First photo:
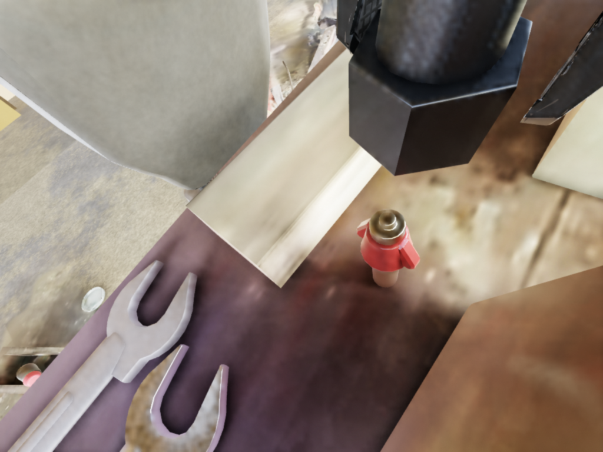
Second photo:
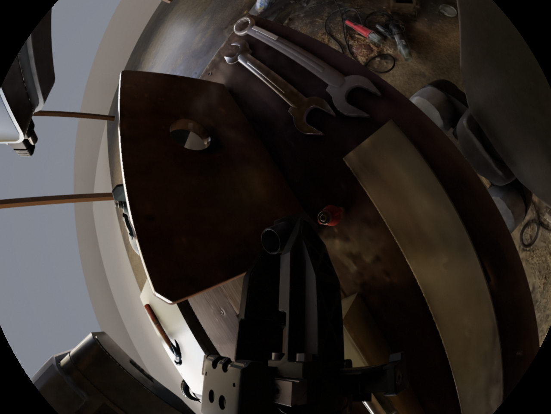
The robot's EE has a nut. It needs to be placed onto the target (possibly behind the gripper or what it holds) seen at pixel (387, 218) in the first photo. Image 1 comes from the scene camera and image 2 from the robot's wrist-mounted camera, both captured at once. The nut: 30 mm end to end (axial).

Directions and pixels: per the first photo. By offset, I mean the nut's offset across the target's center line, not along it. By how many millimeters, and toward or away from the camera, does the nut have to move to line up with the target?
1 mm toward the camera.
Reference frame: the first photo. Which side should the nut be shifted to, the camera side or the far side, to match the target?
The camera side, 1 mm.
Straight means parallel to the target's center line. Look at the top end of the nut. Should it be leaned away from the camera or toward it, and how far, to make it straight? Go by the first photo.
Away from the camera, 5 degrees
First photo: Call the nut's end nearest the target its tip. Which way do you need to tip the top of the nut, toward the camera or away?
away
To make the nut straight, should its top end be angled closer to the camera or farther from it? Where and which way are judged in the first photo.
It should be angled farther from the camera.
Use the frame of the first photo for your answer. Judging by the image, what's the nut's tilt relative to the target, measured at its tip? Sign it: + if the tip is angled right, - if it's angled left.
-6°
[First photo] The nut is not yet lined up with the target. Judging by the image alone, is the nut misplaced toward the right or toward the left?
Toward the right
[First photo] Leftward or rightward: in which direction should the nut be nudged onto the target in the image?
Leftward
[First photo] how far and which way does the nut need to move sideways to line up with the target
4 mm left
